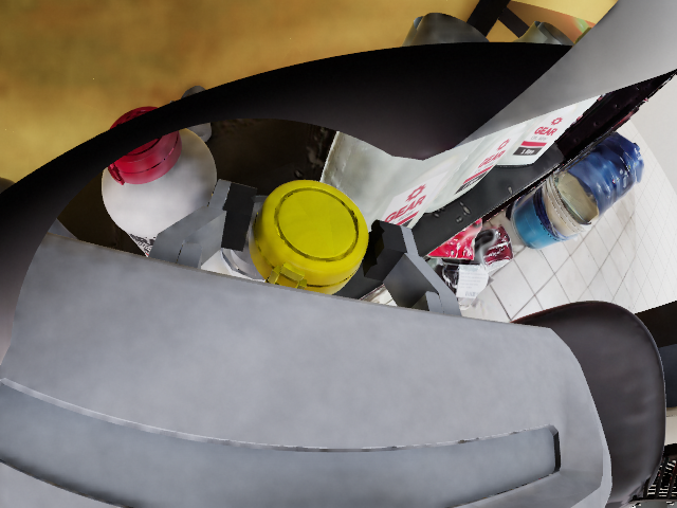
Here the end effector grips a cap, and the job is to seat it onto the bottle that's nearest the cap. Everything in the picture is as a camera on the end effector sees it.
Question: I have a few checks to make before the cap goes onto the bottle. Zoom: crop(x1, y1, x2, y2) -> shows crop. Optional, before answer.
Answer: crop(200, 130, 440, 370)
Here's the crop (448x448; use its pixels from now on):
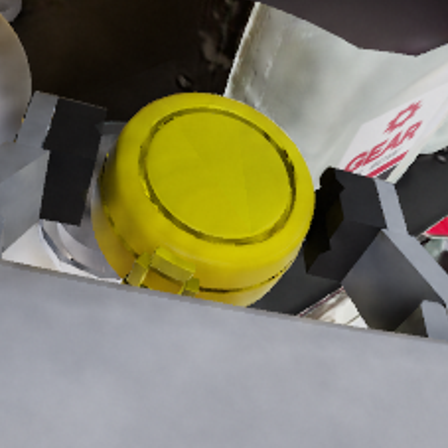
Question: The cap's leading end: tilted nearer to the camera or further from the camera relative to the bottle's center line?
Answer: nearer
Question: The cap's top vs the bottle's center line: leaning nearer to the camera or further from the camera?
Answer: further
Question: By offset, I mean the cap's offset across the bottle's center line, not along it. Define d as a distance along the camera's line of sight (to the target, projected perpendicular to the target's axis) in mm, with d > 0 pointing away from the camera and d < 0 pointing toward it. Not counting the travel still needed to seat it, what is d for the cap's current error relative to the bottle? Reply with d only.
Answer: -10.4
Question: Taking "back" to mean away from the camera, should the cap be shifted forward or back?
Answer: back
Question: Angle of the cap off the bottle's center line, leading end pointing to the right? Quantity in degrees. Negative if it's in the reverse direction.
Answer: -8.1
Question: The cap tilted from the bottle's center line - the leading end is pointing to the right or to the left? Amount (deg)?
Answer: left, 8.1 degrees
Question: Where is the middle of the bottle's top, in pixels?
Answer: x=117, y=191
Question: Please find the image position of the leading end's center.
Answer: x=191, y=222
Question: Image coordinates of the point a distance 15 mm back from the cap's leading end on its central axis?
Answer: x=213, y=184
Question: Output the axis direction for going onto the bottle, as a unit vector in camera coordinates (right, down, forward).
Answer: [-0.22, 0.34, 0.92]
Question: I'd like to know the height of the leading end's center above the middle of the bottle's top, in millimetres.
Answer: 14.3 mm
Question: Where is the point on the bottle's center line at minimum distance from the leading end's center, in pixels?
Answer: x=117, y=165
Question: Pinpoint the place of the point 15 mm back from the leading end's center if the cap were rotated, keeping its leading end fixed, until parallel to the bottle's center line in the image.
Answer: x=201, y=194
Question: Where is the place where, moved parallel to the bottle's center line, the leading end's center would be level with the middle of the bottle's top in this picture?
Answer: x=184, y=243
